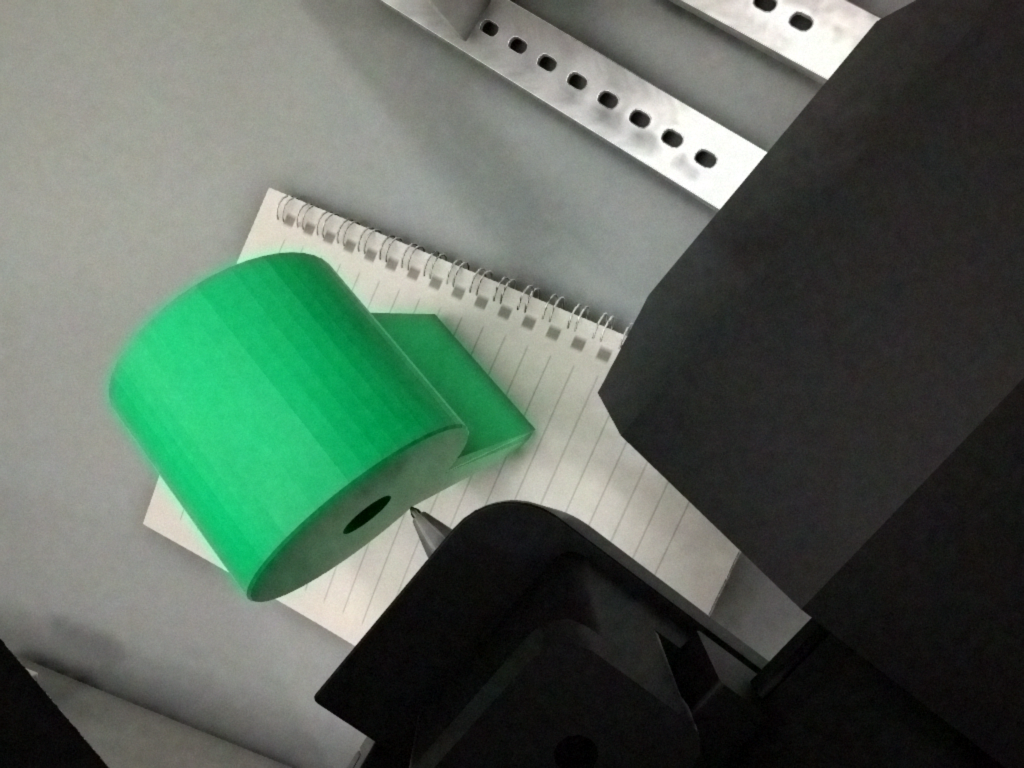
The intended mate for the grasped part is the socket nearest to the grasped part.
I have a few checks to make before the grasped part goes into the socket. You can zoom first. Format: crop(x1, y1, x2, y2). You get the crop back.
crop(290, 380, 470, 560)
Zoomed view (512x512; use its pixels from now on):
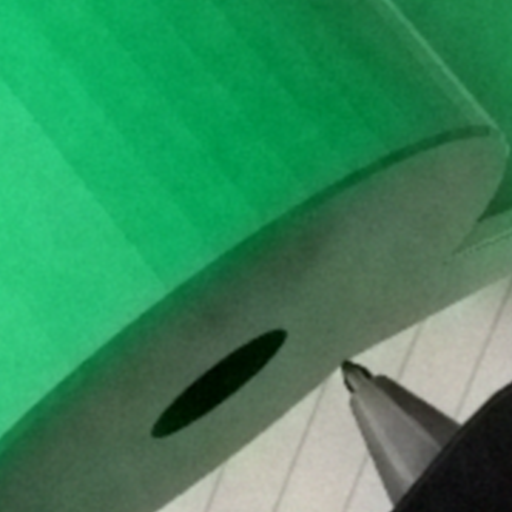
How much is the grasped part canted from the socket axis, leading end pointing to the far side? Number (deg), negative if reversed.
15
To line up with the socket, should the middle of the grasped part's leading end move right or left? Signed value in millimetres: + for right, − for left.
-7.9
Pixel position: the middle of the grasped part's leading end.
(344, 362)
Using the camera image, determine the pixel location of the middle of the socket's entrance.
(219, 383)
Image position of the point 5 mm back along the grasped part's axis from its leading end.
(384, 410)
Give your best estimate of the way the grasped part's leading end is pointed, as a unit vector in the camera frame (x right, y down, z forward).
[-0.65, -0.62, 0.44]
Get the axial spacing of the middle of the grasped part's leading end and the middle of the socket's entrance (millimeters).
4.7
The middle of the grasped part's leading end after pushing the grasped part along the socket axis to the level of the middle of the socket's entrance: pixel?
(305, 315)
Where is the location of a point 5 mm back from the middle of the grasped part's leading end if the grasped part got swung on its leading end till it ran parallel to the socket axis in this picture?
(385, 415)
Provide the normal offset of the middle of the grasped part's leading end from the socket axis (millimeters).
7.9
